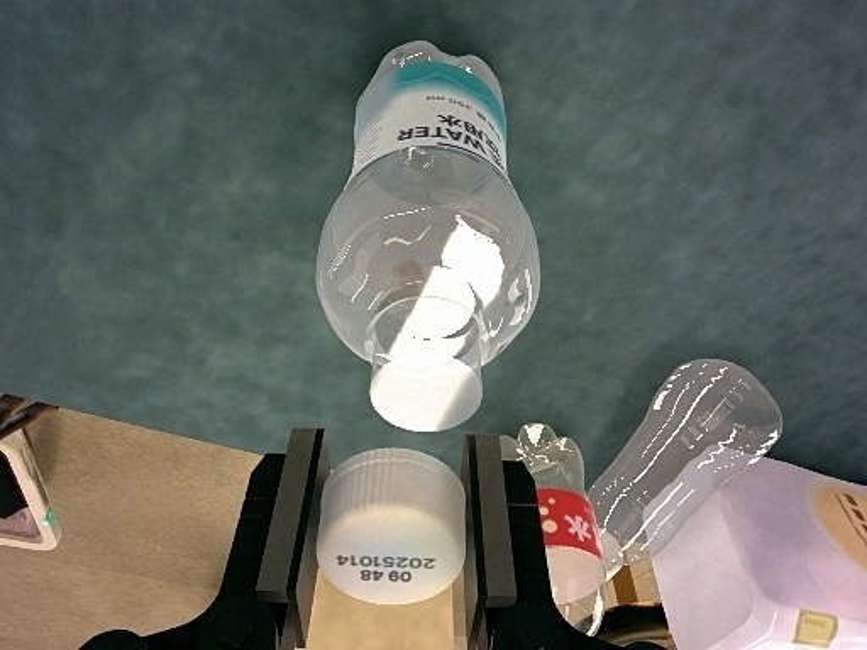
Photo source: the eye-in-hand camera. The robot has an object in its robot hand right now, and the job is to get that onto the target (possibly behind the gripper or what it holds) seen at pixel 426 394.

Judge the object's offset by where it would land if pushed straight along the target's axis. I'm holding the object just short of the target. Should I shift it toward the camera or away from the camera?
I should shift it toward the camera.

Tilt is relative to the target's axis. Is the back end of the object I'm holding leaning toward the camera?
Yes.

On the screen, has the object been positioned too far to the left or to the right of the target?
It has been positioned too far to the left.
